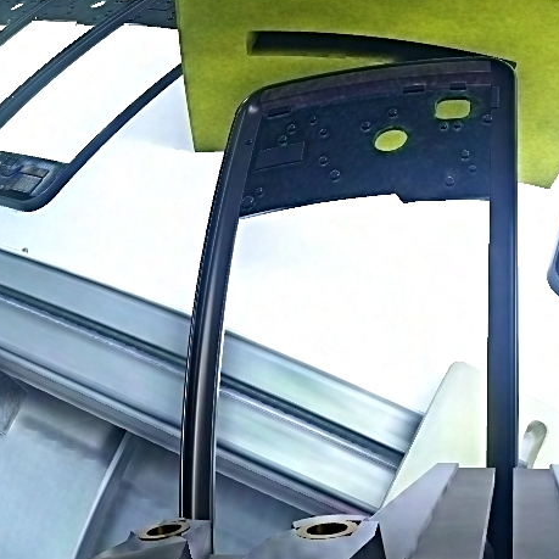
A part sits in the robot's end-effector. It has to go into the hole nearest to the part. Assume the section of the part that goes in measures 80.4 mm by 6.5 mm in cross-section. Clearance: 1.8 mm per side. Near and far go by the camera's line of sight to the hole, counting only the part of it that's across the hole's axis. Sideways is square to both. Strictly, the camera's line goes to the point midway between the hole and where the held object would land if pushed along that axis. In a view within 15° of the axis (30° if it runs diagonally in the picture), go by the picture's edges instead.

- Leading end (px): [373, 71]
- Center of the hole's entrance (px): [380, 50]
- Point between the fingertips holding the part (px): [503, 520]
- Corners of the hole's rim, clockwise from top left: [246, 31], [517, 62], [507, 84], [246, 55]
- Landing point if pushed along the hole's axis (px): [381, 45]

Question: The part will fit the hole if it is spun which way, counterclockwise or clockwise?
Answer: clockwise

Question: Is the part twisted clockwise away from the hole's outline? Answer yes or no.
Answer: No

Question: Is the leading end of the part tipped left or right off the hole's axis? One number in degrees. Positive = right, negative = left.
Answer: -3

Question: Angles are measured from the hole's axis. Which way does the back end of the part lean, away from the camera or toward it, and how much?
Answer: Away from the camera, 10 degrees.

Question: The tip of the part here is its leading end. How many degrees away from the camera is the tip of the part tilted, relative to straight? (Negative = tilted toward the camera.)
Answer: -10°

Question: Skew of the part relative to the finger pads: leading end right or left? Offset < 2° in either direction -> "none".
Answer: none

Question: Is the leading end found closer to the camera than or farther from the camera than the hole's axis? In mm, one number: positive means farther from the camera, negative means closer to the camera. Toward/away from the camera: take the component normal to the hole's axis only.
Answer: -1.8
